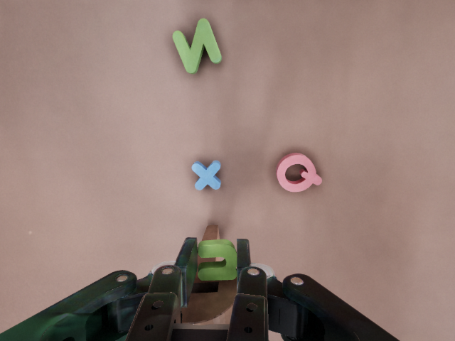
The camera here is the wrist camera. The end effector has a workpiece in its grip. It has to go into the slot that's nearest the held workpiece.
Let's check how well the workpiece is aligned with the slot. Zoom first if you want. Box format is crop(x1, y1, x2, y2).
crop(140, 180, 290, 330)
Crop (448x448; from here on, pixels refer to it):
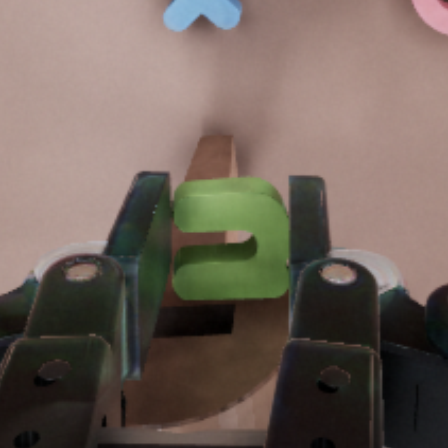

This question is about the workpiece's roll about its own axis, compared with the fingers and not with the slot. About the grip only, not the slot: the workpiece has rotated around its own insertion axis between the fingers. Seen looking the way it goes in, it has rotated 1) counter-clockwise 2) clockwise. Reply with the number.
1

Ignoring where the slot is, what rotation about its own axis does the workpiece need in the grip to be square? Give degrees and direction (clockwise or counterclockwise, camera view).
6° clockwise

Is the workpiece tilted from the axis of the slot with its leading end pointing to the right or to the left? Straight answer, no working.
left

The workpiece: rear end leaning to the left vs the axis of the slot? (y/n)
no

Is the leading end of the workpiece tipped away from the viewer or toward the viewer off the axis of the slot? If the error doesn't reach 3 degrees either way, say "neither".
toward

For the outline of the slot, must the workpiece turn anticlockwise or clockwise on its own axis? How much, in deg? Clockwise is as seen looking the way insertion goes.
clockwise, 9 degrees

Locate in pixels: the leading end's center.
(234, 291)

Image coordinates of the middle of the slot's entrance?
(174, 321)

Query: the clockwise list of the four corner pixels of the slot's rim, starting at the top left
(120, 309), (235, 303), (231, 334), (110, 340)

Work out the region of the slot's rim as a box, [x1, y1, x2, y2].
[110, 303, 235, 340]

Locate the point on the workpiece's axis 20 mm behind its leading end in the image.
(230, 199)

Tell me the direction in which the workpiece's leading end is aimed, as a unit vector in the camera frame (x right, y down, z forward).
[0.04, 0.99, 0.12]

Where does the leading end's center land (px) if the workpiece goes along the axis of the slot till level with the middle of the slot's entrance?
(237, 314)

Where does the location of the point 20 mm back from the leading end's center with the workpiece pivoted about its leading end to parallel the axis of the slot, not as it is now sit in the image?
(223, 207)

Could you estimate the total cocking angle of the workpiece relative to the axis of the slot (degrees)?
10 degrees
